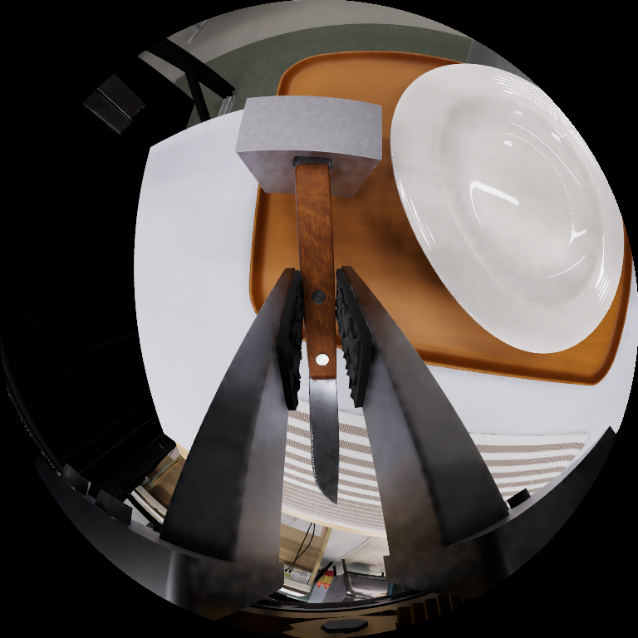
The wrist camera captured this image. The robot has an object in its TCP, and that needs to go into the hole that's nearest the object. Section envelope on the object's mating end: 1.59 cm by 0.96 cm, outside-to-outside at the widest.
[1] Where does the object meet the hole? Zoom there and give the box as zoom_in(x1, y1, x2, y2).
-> zoom_in(260, 120, 410, 270)
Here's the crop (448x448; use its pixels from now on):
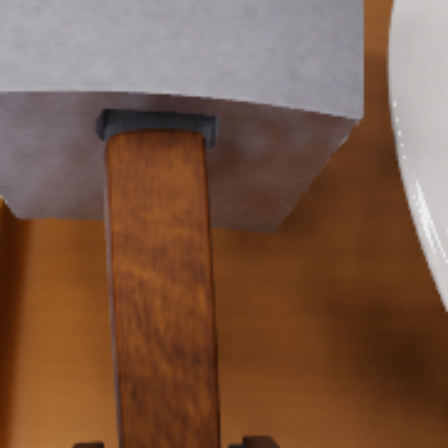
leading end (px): (152, 141)
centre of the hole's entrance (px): (156, 128)
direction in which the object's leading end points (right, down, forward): [-0.05, -0.98, -0.17]
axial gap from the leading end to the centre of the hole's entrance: 1.6 mm
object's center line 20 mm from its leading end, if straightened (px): (141, 258)
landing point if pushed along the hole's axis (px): (152, 132)

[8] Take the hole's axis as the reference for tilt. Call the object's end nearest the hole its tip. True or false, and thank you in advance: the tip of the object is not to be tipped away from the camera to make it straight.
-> True

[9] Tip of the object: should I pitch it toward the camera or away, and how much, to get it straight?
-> Toward, 7°

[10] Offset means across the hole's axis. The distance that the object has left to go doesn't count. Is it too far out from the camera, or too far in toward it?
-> Too far out from the camera, 1.9 mm.

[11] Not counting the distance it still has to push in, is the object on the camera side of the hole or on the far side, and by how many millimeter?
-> On the far side, 1.9 mm.

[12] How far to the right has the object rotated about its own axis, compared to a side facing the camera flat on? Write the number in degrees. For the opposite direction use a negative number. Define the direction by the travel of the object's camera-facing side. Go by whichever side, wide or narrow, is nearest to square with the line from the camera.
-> -1

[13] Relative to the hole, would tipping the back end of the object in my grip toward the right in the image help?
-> No

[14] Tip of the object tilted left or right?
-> Left
